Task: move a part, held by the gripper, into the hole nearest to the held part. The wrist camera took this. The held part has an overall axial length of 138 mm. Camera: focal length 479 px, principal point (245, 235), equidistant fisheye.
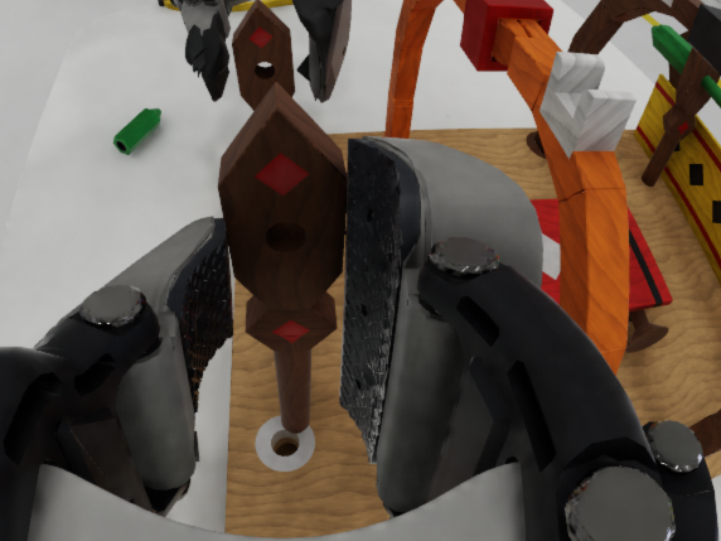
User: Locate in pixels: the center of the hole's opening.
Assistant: (285, 442)
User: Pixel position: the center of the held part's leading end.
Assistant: (295, 423)
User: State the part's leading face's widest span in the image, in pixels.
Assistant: 24 px
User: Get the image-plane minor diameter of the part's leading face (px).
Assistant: 22 px
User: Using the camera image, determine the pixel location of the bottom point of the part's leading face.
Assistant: (296, 434)
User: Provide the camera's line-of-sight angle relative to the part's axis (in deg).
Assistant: 22 degrees
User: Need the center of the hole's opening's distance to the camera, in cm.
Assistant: 19.7 cm
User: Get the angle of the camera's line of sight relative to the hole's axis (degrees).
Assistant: 14 degrees
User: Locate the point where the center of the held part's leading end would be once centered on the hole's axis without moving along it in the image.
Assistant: (284, 438)
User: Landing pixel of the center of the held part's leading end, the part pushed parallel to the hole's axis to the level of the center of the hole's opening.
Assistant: (296, 428)
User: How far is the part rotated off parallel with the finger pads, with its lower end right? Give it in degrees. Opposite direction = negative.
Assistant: 1
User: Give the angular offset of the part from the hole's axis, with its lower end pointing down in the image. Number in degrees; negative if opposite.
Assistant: 6
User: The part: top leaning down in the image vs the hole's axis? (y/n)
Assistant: no
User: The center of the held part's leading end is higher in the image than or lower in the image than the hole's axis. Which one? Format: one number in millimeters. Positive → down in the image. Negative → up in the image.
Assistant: -5.8
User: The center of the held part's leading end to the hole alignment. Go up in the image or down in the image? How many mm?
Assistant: down, 5.8 mm
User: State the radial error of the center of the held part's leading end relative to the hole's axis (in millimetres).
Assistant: 7.5 mm
